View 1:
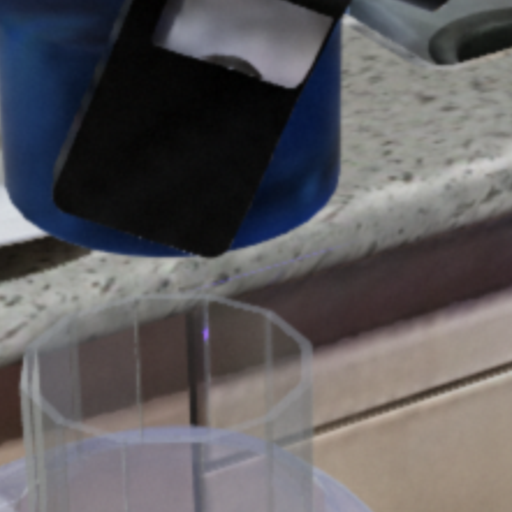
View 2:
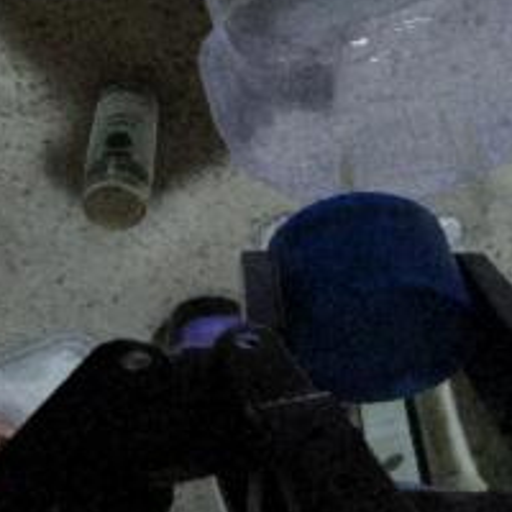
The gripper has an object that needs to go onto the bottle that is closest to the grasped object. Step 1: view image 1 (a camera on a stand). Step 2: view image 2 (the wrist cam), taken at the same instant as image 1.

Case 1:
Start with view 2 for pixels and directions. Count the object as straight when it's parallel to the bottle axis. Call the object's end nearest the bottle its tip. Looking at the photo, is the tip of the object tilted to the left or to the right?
To the left.

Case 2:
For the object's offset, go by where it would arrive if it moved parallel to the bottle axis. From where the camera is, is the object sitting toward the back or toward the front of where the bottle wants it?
front

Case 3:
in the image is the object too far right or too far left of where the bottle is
too far left

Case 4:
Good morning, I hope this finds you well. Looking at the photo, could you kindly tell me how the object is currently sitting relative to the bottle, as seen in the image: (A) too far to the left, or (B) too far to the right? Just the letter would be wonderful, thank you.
A

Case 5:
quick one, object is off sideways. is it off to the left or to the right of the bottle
to the left
